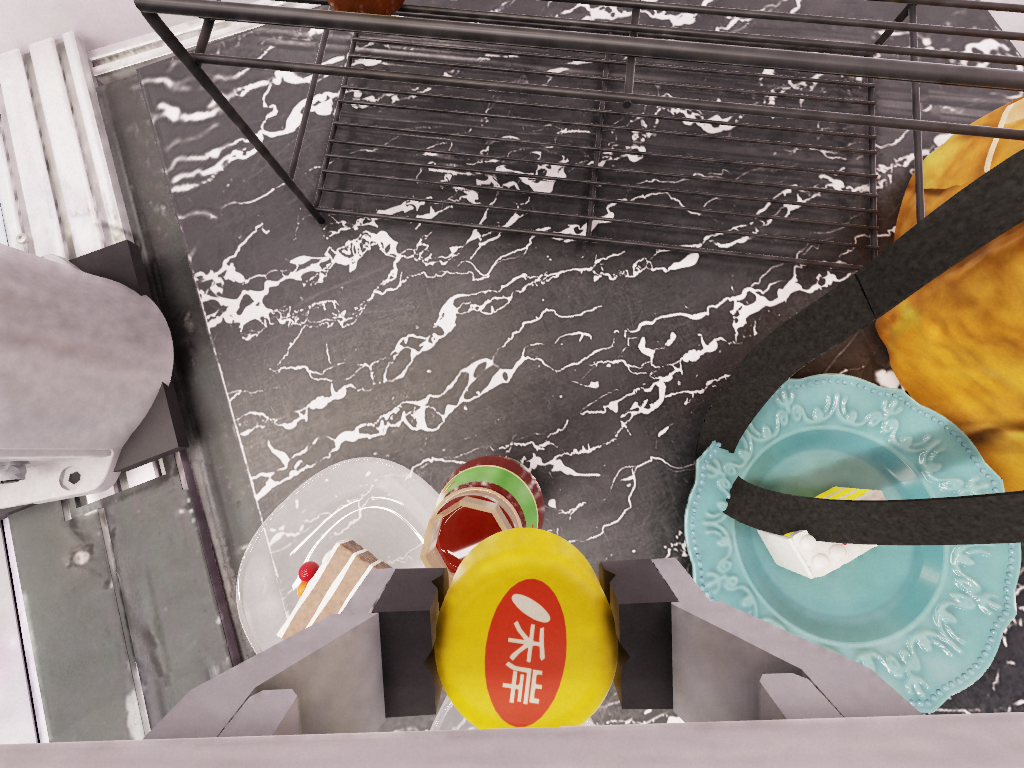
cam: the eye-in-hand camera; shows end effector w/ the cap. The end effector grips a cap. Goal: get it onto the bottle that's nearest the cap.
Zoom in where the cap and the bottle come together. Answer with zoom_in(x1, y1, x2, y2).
zoom_in(350, 380, 700, 730)
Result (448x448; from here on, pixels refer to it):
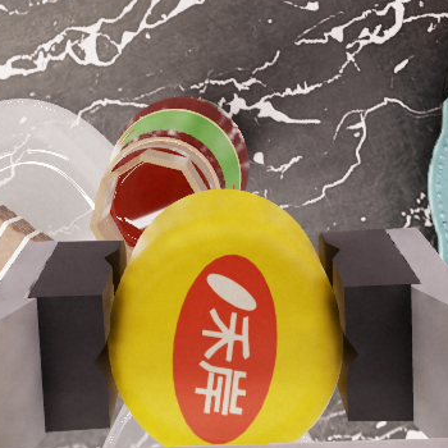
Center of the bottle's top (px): (149, 216)
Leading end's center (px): (224, 288)
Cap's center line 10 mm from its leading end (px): (224, 320)
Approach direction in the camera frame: [0.02, 0.18, 0.98]
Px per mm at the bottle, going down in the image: 5.0
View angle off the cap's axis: 23 degrees
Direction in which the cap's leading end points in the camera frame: [0.02, 0.08, 1.00]
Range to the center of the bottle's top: 12.4 cm
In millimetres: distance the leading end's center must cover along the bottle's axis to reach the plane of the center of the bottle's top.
Can't tell exactly from nearly end-on: probably 17 to 30 mm. A side view would settle it.
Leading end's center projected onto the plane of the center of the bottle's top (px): (223, 243)
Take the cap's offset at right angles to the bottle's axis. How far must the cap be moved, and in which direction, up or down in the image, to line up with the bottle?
5 mm up
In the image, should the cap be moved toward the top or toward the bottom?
Top
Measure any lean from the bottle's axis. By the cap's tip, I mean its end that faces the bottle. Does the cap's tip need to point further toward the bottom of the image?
Yes
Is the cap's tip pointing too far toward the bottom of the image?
No
